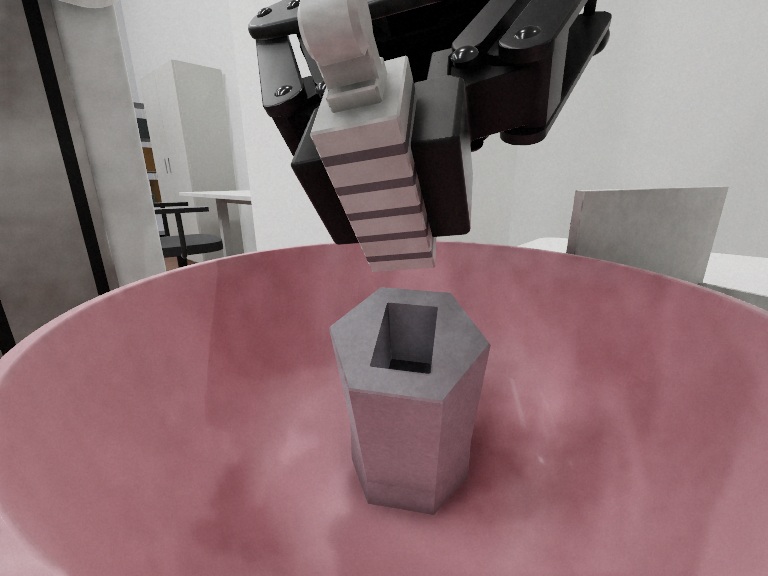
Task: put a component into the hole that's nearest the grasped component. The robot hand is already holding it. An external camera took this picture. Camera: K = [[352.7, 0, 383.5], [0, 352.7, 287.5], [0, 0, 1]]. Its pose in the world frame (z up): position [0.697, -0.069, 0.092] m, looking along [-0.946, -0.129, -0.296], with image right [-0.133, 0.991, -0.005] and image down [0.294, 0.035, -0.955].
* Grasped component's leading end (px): [407, 228]
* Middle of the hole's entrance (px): [406, 334]
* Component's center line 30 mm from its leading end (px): [354, 77]
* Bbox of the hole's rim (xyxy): [369, 302, 437, 374]
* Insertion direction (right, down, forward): [0.06, 0.77, 0.64]
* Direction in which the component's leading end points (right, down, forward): [0.28, 0.51, 0.81]
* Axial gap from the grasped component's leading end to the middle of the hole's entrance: 0.028 m

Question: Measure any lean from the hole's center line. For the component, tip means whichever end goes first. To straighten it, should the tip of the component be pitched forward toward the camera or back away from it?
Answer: The tip should be pitched forward toward the camera.

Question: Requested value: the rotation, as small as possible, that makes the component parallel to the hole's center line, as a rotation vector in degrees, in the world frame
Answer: [-10, -19, 4]

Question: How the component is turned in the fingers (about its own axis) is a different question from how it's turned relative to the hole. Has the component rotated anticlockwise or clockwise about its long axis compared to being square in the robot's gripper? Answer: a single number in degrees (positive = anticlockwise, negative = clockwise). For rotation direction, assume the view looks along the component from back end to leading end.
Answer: 1.0

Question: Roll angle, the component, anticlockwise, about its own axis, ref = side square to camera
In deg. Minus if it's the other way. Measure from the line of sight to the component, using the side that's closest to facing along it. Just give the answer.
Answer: -18.9

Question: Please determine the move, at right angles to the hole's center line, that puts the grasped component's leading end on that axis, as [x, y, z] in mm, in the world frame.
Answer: [2.5, -0.4, -1.1]

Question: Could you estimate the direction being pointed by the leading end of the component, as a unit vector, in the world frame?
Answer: [-0.65, 0.19, -0.73]

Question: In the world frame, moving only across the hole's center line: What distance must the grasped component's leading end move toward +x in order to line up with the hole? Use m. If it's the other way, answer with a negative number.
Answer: 0.003

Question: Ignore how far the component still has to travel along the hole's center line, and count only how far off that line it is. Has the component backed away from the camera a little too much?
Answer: Yes

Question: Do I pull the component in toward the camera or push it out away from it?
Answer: Pull it in toward the camera, 3 mm.
